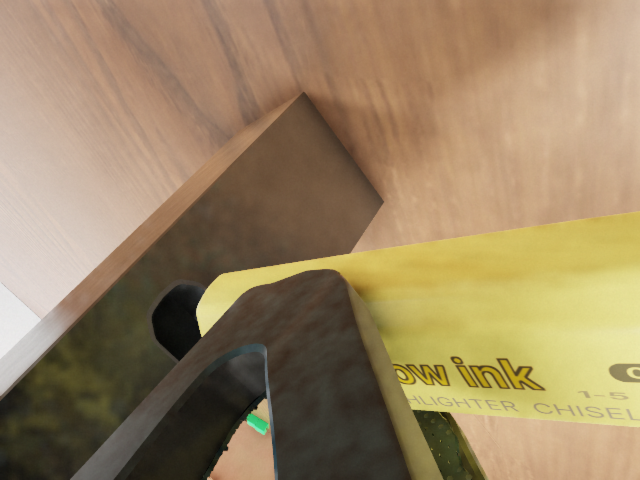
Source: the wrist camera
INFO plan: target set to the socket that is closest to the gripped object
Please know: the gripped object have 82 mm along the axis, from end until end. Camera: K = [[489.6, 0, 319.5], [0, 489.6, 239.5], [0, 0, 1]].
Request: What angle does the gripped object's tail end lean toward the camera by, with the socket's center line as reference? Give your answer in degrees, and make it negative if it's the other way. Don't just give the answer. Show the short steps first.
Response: Leading end at (250, 336)
50 mm back along its center line: (557, 327)
If it were straight, that would be at (529, 339)
The difference has a component of 34.3 px away from the camera
At about 4.81 px/mm, that's 34.3 / 4.81 = 7.1 mm
Its tail end leans asin(7.1 / 50) = 8° that way, so its leading end points toward the camera
Final answer: -8
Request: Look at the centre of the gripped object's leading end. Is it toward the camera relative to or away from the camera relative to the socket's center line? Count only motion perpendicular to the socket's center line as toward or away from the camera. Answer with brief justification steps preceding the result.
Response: Leading end at (250, 336), socket at (204, 335)
Gap along the axis ≈ 32.0 mm
Pushed straight in, it lands at (174, 335)
Its miss has a component of 30.0 px toward the camera
Scale that way ≈ 4.13 px/mm
Offset = 30.0 / 4.13 = 7.3 mm
Final answer: toward
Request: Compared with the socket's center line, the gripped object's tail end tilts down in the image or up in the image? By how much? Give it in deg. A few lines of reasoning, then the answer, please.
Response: Leading end at (250, 336)
50 mm back along its center line: (557, 327)
If it were straight, that would be at (529, 339)
The difference has a component of 12.9 px up in the image
At about 10.15 px/mm, that's 12.9 / 10.15 = 1.3 mm
Its tail end leans asin(1.3 / 50) = 1° that way, so its leading end points down in the image
Final answer: up, 1 degree
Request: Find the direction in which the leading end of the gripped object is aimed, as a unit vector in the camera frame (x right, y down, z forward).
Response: [-0.74, 0.15, 0.65]
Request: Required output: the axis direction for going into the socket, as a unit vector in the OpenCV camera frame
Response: [-0.64, 0.14, 0.76]
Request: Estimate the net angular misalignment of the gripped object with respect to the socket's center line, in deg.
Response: 8 degrees
